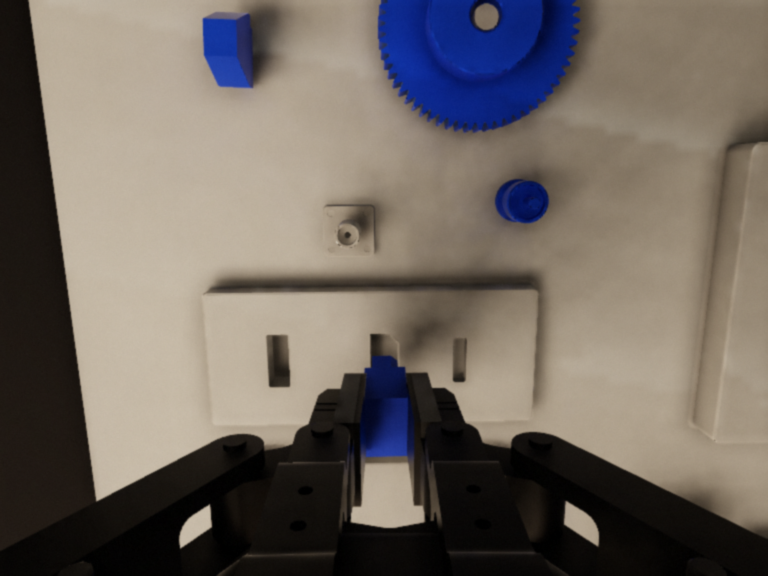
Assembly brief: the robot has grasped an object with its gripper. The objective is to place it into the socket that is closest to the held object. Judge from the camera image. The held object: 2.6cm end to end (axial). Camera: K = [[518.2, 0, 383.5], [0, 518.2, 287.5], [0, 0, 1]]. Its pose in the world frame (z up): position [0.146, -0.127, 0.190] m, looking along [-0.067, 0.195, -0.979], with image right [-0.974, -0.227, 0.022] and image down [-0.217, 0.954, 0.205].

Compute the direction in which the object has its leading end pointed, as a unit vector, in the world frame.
[0.04, -0.22, -0.98]
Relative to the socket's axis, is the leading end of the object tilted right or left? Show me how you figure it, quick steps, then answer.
Leading end at [385, 376]
20 mm back along its center line: [386, 415]
If it were straight, that would be at [387, 402]
The difference has a component of 1.9 px left
At about 3.37 px/mm, that's 1.9 / 3.37 = 0.6 mm
Its back end leans asin(0.6 / 20) = 2° that way, so its leading end points right
Answer: Right
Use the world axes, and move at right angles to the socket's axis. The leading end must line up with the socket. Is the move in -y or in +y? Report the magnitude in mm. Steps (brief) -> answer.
Move right ≈ 0.2 mm, along [-0.96, -0.29, 0.00]
Move away from the camera ≈ -1.9 mm, along [-0.29, 0.96, 0.00]
y: 0.2 × -0.29 + -1.9 × 0.96 = -1.9 mm
Answer: 1.9 mm -y
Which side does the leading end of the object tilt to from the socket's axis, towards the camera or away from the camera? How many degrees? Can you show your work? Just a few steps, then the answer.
If it were straight, the object would be seen about 22° from end-on
It's seen about 34° from end-on
Its back end leans 34 - 22 = 12° away from the camera, so its leading end points towards the camera
Answer: 12 degrees towards
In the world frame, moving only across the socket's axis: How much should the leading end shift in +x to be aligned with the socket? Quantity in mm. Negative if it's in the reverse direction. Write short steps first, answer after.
Move right ≈ 0.2 mm, along [-0.96, -0.29, 0.00]
Move away from the camera ≈ -1.9 mm, along [-0.29, 0.96, 0.00]
x: 0.2 × -0.96 + -1.9 × -0.29 = 0.4 mm
Answer: 0.4
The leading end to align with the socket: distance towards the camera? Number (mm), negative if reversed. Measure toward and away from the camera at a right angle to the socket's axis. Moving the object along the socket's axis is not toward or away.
1.9
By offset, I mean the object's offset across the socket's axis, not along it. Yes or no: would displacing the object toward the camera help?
Yes
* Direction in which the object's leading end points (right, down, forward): [-0.01, -0.42, 0.91]
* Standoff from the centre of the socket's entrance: 12.0 mm
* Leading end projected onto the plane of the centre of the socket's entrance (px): [384, 364]
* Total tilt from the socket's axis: 13 degrees
